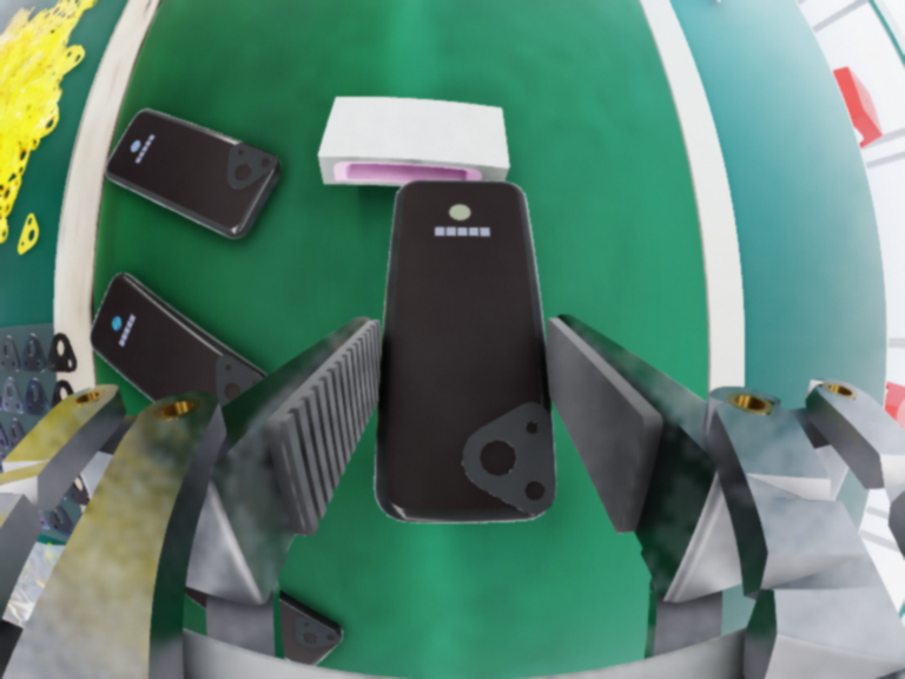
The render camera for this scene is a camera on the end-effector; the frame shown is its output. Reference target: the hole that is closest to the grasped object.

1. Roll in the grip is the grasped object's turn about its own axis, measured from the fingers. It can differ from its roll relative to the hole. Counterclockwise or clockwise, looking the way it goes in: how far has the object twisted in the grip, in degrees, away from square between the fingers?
clockwise, 2.5 degrees
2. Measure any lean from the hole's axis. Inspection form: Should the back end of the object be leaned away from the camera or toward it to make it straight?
The back end should be leaned 4.9° away from the camera.
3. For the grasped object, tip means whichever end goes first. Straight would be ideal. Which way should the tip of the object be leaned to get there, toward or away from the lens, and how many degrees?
Toward the lens, 4.9°
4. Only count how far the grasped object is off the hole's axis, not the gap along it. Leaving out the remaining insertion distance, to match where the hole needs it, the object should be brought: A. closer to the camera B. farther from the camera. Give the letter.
B
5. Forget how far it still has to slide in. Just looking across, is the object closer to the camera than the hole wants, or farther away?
closer
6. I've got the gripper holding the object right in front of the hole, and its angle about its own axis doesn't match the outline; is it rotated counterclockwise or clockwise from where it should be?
It's rotated 7.1° counterclockwise from where it should be.
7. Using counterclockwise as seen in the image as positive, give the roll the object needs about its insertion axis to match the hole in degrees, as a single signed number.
-7.1
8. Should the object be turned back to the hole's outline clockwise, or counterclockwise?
clockwise
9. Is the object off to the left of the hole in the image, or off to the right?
It's off to the right.
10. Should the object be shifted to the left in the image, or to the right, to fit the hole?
It should be shifted to the left.
